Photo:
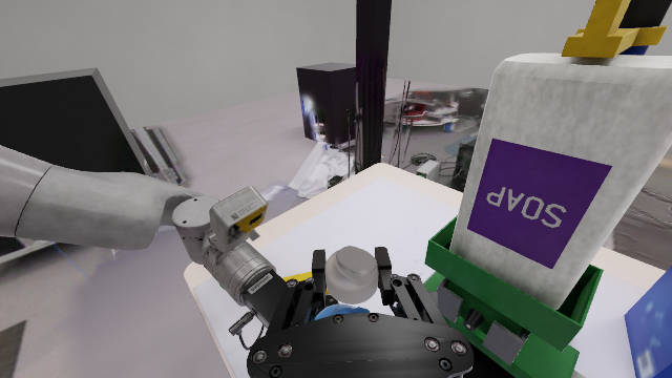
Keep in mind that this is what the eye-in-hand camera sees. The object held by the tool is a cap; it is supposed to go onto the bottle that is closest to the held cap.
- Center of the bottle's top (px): [360, 318]
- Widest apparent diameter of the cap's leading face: 52 px
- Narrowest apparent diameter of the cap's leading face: 44 px
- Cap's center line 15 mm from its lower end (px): [351, 265]
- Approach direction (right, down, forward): [0.06, 0.84, 0.54]
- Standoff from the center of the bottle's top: 29.6 mm
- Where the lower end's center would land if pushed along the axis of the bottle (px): [353, 308]
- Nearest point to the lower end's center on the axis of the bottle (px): [359, 291]
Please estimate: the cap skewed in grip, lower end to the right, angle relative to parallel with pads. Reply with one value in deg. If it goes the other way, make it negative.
0
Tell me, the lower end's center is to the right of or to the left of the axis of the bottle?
Left
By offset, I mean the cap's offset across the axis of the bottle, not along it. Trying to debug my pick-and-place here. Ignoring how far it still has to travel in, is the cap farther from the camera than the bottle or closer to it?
Farther
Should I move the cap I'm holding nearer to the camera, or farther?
I should move it nearer.
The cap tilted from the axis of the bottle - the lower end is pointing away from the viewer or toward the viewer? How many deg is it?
Away, 1°
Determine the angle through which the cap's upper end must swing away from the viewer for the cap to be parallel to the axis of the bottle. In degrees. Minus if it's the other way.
1
